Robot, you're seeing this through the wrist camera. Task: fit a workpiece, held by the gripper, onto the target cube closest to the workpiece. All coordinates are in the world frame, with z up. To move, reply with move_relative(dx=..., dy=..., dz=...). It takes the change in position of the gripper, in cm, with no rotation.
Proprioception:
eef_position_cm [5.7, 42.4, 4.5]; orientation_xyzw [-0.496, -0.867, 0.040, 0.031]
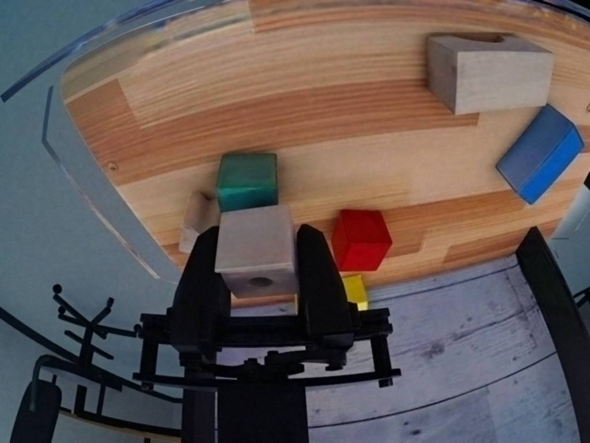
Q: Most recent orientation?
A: [-0.496, -0.867, 0.040, 0.031]
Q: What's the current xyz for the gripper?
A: [5.7, 42.4, 4.5]
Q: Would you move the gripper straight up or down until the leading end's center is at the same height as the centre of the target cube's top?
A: move_relative(dx=0.0, dy=0.0, dz=-1.0)
